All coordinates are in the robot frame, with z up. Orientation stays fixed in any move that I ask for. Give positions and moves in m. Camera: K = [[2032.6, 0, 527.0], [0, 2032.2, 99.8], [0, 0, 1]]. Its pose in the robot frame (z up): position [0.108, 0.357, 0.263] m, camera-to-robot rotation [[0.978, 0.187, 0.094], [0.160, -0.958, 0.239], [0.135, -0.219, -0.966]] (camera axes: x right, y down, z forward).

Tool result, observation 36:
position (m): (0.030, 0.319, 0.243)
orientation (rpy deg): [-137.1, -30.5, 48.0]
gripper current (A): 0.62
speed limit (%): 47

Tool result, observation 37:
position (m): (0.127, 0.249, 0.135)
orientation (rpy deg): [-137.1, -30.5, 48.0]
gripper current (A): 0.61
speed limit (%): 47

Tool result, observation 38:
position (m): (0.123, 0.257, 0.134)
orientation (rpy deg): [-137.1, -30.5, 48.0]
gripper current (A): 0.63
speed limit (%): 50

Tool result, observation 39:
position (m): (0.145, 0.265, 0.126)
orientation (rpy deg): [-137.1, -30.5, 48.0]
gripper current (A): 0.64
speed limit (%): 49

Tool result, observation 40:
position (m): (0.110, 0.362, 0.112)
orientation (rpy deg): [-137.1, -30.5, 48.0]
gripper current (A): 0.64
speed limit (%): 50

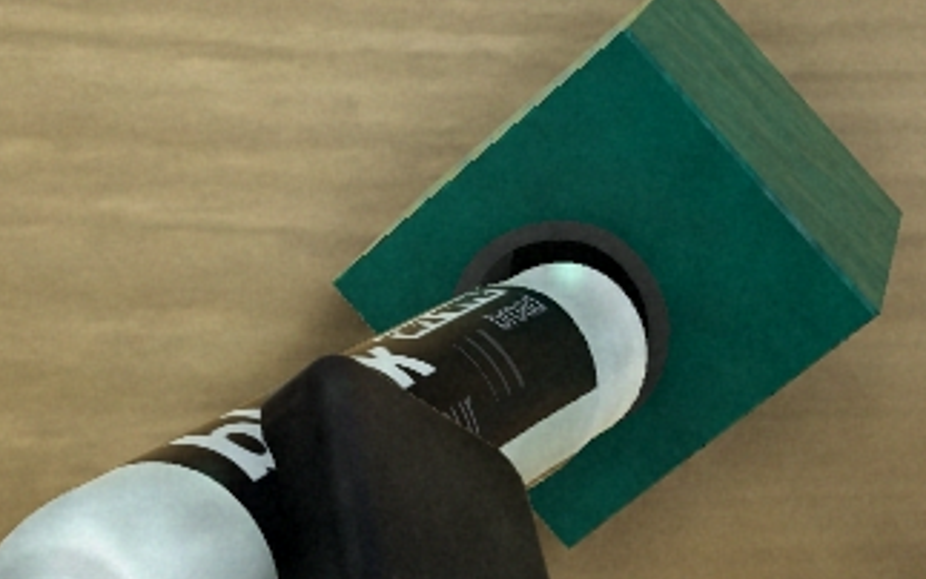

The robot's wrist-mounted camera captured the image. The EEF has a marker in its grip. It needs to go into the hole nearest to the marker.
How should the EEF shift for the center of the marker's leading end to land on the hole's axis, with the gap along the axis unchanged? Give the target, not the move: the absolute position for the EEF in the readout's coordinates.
(0.108, 0.361, 0.110)

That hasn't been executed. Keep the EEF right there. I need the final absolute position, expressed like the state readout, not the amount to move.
(0.110, 0.362, 0.112)

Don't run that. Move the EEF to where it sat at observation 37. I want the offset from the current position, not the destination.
(0.017, -0.113, 0.023)
